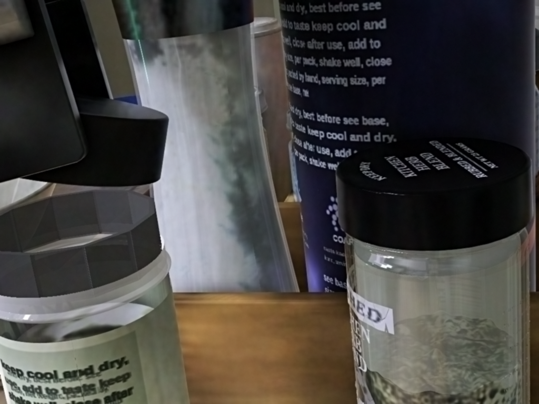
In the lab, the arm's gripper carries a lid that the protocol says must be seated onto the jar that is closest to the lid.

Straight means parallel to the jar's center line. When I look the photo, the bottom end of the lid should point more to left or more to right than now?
right
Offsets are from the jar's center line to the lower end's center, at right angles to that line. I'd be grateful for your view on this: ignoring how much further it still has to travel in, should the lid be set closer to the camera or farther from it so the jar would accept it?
closer
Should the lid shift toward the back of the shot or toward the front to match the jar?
Toward the front
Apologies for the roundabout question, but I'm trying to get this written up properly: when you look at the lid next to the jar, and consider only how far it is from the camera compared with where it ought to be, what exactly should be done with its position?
Move it closer to the camera
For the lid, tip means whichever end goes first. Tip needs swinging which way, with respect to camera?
Away from the camera.
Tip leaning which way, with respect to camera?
Toward the camera.
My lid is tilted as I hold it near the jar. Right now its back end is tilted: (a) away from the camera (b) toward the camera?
a
